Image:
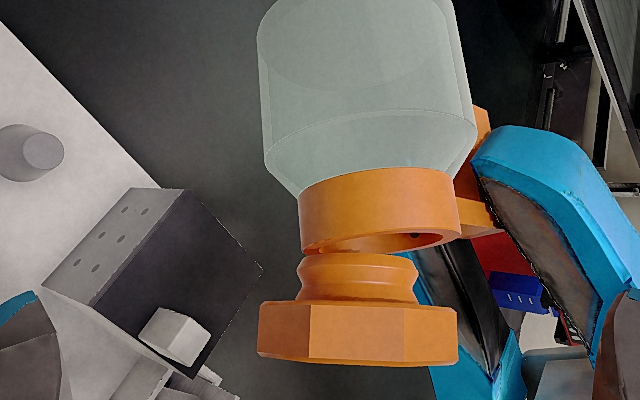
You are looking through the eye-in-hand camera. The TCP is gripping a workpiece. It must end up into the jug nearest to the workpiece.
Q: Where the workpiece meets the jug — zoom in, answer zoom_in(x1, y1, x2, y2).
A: zoom_in(250, 120, 530, 400)
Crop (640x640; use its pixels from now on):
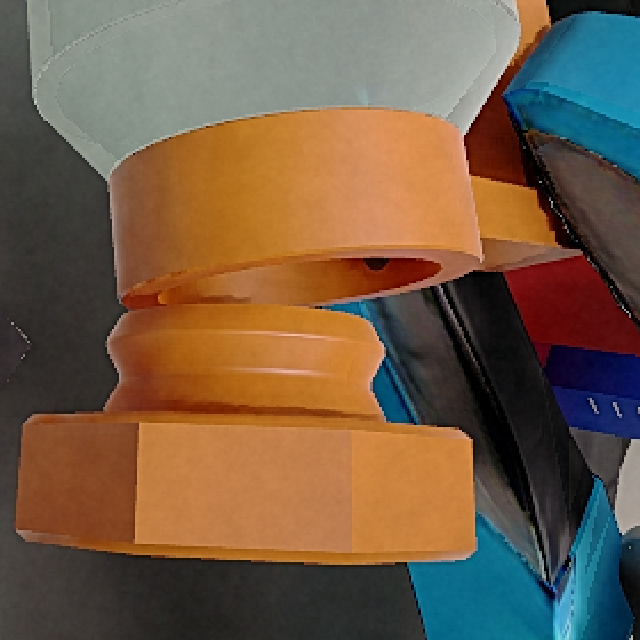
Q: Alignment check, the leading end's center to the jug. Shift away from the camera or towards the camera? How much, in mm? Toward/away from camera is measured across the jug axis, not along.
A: Away, 1.1 mm
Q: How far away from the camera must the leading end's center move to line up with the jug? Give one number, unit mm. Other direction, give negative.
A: 1.1
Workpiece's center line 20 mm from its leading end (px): [241, 514]
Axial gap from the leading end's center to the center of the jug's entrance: 3.6 mm
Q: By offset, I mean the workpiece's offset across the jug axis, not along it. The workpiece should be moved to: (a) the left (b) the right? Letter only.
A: b
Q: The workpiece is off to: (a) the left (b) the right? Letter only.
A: a
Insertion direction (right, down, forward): [-0.09, -0.96, 0.25]
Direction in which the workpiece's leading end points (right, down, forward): [0.04, -0.96, 0.27]
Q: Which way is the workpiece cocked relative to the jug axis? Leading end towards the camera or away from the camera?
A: Away
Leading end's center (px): [244, 323]
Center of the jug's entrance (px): [297, 286]
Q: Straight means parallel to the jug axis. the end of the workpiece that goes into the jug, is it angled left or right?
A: right
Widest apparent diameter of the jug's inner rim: 288 px
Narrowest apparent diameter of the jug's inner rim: 42 px
